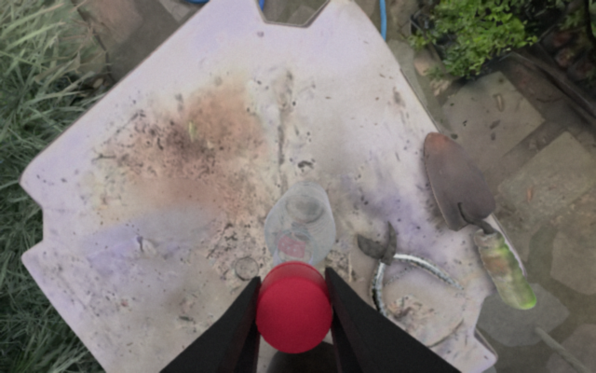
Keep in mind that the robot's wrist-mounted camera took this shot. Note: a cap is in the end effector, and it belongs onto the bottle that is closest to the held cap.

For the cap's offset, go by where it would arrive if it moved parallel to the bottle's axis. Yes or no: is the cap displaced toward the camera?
Yes
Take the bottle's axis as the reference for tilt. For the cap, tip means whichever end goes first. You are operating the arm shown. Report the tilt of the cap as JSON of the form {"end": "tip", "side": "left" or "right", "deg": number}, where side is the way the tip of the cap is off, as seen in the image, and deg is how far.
{"end": "tip", "side": "left", "deg": 5}
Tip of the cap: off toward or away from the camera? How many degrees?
Away, 7°
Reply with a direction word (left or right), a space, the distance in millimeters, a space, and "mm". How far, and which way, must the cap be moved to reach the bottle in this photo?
left 4.3 mm
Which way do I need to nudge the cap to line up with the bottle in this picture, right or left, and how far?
Left, 4.3 mm
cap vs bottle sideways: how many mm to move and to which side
4.3 mm, left
